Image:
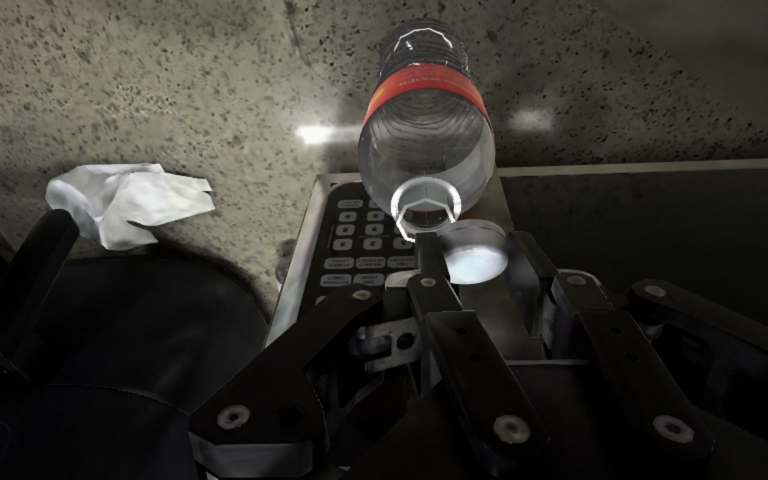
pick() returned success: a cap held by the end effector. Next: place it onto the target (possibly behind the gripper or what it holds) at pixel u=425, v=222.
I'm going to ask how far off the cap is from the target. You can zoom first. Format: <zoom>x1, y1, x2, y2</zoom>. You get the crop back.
<zoom>360, 150, 560, 350</zoom>
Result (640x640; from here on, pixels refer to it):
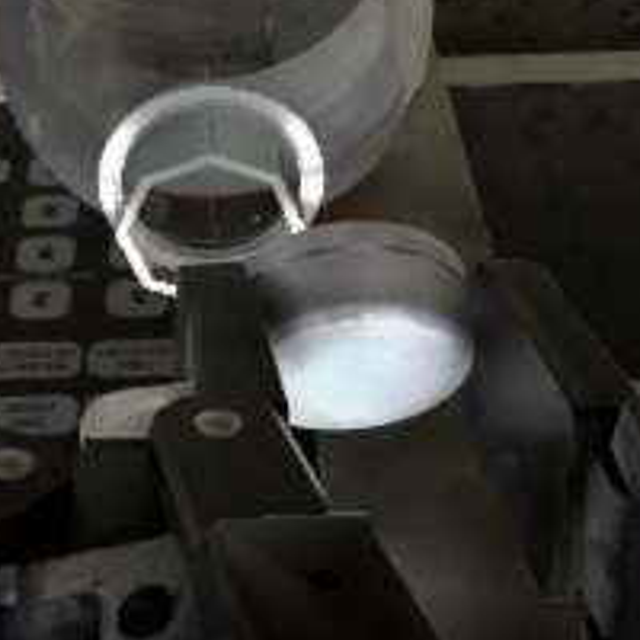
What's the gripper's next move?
Swing the cap's tail end 17.5° toward the viewer, pivoting on its leading end. Shift the cap 15 mm to the left and 3 mm toward the viewer. Then push it straight on.
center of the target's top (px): [210, 233]
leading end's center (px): [342, 289]
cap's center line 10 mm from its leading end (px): [353, 363]
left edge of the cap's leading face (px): [221, 302]
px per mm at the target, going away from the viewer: 6.6
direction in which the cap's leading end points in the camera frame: [-0.02, -0.83, 0.56]
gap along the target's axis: 10 mm
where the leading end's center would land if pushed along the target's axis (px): [335, 238]
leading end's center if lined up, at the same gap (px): [211, 284]
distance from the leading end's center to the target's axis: 15 mm
